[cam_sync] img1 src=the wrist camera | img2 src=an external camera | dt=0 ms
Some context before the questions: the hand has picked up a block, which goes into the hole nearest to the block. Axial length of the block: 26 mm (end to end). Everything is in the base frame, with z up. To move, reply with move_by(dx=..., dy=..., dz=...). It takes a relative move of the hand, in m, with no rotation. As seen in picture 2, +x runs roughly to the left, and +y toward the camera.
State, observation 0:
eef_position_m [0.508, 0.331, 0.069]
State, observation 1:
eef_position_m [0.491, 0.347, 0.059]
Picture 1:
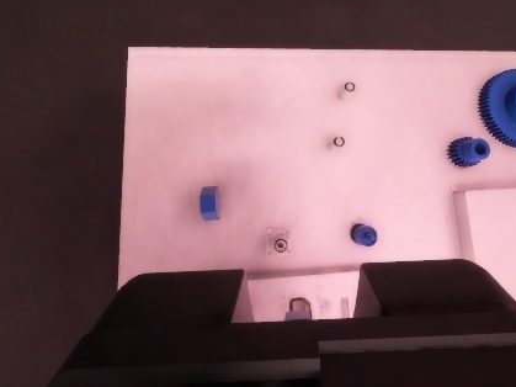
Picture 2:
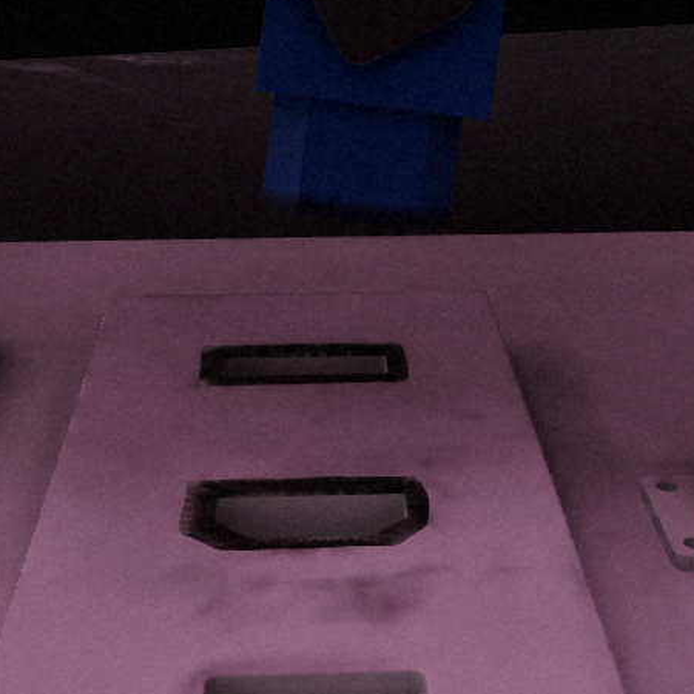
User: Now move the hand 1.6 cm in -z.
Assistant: move_by(dx=0.000, dy=0.000, dz=-0.016)

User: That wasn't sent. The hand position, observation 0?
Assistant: [0.508, 0.331, 0.069]
